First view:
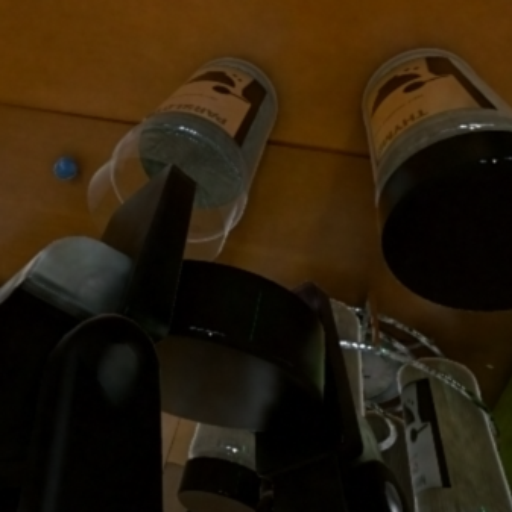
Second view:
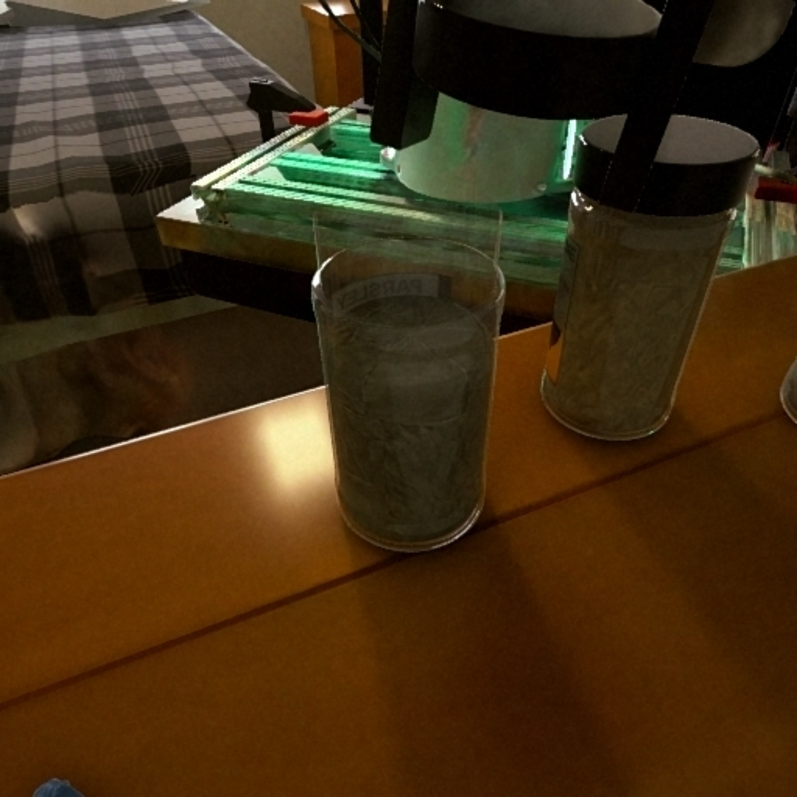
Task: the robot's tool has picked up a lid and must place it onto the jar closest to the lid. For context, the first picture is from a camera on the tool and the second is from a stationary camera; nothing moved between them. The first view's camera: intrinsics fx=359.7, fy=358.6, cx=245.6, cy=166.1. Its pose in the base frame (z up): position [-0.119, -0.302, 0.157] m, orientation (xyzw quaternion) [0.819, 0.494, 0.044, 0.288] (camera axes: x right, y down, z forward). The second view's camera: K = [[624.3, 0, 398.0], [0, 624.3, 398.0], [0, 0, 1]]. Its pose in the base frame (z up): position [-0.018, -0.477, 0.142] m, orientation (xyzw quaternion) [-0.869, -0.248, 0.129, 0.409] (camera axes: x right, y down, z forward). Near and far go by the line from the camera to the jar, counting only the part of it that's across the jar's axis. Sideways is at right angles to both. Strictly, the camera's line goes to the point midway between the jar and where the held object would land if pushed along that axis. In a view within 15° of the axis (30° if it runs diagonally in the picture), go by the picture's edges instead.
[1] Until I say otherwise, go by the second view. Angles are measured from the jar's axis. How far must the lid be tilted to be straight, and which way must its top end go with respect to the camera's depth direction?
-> 6 degrees, top end away from the camera
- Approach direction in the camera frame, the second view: [0.02, 0.77, 0.63]

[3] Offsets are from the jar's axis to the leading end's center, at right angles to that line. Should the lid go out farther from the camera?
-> No

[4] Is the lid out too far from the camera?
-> Yes
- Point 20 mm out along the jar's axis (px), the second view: (407, 187)
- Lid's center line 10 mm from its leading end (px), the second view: (538, 16)
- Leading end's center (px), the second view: (525, 74)
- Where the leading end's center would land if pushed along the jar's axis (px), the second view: (507, 257)

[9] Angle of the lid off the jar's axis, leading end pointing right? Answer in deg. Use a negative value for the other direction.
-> -6

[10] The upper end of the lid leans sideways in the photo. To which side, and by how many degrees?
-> Right, 6°
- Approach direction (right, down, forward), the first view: [0.21, -0.51, 0.83]
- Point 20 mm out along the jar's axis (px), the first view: (145, 234)
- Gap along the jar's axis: 38.7 mm
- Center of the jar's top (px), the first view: (174, 190)
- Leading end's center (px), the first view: (215, 323)
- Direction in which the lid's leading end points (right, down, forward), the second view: [-0.08, 0.70, 0.71]
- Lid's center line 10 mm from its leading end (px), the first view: (203, 374)
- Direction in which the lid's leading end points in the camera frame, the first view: [0.17, -0.63, 0.76]
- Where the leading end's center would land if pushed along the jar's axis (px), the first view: (252, 210)
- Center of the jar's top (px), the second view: (408, 274)
